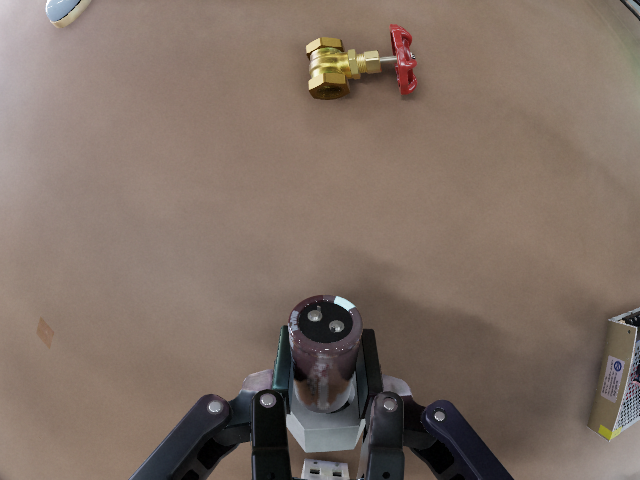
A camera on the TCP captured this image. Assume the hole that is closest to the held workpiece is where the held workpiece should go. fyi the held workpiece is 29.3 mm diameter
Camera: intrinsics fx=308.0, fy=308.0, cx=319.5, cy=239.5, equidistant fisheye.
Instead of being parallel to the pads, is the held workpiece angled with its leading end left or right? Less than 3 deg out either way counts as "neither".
neither

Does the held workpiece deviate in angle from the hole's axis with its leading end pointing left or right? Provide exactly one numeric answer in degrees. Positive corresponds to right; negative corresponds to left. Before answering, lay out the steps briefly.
Leading end at (322, 389)
50 mm back along its center line: (325, 336)
If it were straight, that would be at (324, 323)
The difference has a component of 1.1 px right
At about 2.4 px/mm, that's 1.1 / 2.4 = 0.5 mm
Its rear end leans asin(0.5 / 50) = 1° that way, so its leading end points left
Answer: -1

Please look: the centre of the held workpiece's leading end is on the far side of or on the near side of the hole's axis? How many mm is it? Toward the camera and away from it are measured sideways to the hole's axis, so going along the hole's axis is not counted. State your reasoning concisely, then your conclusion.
Leading end at (322, 389), hole at (327, 391)
Gap along the axis ≈ 9.7 mm
Pushed straight in, it lands at (322, 399)
Its miss has a component of 8.1 px to the near side
Scale that way ≈ 1.42 px/mm
Offset = 8.1 / 1.42 = 5.7 mm
Answer: near side, 5.7 mm

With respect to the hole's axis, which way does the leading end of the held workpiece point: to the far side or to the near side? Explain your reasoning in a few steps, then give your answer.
If it were straight, the held workpiece would be seen about 35° from end-on
It's seen about 26° from end-on
Its rear end leans 35 - 26 = 9° to the near side, so its leading end points to the far side
Answer: far side

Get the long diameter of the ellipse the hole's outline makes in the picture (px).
54 px

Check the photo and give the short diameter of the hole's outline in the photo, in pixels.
43 px

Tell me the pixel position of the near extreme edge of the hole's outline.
(327, 413)

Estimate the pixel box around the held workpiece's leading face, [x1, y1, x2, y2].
[295, 366, 350, 414]

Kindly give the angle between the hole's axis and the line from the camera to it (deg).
34 deg

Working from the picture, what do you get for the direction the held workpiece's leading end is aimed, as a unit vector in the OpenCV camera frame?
[-0.01, 0.81, 0.59]

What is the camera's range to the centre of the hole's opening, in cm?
18.2 cm
